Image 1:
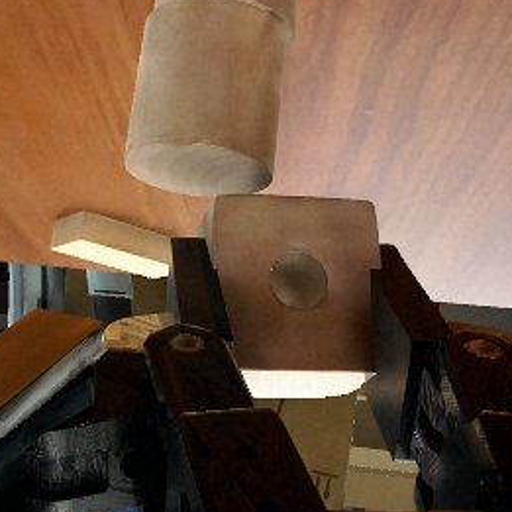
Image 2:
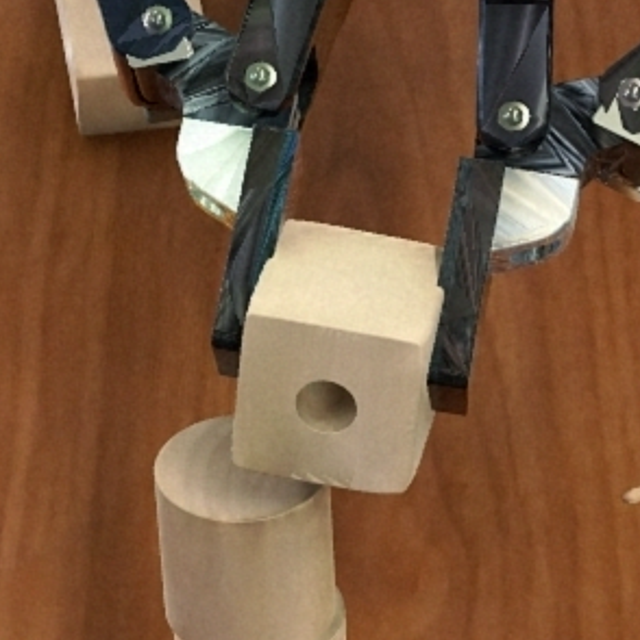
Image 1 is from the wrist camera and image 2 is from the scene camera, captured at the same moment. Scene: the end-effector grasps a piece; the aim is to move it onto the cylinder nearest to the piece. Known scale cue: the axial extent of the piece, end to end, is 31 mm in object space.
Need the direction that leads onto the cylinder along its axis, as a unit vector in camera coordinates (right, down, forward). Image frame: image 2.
[0.06, 0.79, 0.60]
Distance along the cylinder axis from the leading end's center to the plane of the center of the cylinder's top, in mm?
7.7 mm
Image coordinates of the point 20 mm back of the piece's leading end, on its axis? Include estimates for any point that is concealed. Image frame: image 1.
(280, 327)
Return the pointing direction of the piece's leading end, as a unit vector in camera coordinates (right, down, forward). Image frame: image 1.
[0.01, -0.93, 0.37]
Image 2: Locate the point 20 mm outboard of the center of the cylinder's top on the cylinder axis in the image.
(236, 368)
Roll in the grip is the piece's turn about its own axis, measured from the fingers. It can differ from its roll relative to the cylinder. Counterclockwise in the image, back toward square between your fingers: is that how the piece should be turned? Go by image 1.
Yes
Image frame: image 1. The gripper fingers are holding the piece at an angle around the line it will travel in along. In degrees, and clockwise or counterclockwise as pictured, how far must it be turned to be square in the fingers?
3 degrees, counterclockwise
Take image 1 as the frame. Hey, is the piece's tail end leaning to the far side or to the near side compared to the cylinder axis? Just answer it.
Near side
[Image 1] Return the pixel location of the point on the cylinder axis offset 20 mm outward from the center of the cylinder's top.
(186, 275)
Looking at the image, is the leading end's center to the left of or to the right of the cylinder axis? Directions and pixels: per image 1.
Right
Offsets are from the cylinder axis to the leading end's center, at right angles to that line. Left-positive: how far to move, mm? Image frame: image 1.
15.7 mm
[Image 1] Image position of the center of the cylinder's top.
(197, 172)
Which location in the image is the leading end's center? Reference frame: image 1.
(277, 221)
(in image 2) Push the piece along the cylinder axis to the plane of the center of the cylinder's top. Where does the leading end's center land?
(337, 472)
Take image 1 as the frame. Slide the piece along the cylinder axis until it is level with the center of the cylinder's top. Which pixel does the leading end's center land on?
(280, 183)
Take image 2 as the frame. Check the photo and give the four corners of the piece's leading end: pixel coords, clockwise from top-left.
(267, 369), (440, 401), (406, 503), (228, 469)
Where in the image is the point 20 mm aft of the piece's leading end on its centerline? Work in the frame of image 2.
(346, 334)
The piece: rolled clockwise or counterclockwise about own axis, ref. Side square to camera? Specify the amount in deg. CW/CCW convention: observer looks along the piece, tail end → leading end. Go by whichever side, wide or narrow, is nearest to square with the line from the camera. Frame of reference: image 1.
13° clockwise
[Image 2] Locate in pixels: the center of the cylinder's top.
(241, 466)
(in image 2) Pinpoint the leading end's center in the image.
(335, 435)
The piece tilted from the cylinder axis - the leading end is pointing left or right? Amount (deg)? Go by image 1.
6° left
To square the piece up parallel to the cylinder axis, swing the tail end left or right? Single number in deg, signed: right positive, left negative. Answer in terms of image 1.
-6
